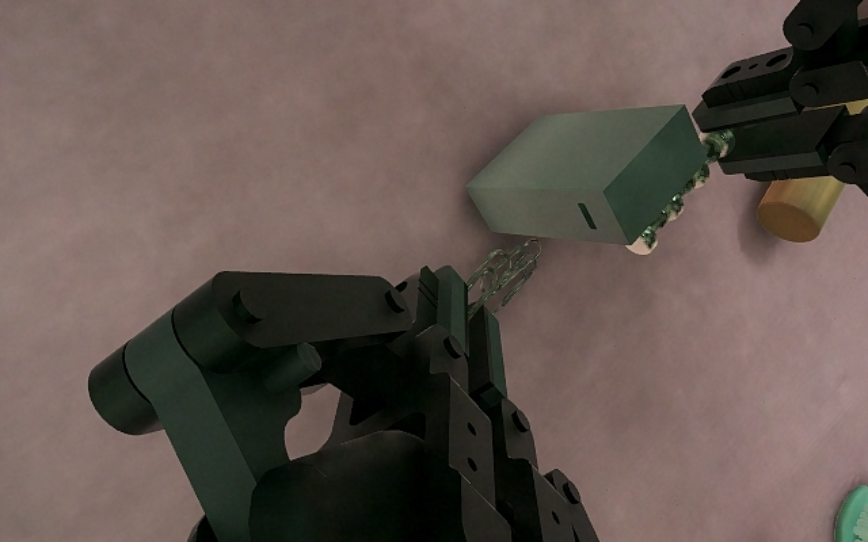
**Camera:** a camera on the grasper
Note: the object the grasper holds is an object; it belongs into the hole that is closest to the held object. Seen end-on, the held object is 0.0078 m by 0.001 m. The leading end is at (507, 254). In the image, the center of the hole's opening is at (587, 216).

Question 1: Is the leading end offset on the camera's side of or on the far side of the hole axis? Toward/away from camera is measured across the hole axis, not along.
Camera's side
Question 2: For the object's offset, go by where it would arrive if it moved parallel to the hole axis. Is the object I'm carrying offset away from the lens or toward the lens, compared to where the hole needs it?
It's offset toward the lens.
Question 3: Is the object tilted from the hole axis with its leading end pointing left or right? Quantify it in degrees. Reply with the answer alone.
4° left
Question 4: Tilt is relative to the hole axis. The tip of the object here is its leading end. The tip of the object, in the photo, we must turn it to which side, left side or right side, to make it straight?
right
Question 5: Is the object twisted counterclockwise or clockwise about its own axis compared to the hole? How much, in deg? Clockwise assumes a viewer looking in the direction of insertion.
4° counterclockwise
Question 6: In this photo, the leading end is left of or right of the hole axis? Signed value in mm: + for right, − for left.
-8
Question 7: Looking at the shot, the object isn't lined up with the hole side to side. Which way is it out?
Left
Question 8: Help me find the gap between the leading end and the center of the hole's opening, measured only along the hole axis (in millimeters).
27
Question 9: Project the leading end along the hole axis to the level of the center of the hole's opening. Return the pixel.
(568, 190)
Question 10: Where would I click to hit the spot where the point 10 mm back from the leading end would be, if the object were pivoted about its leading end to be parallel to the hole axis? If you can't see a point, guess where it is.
(482, 279)
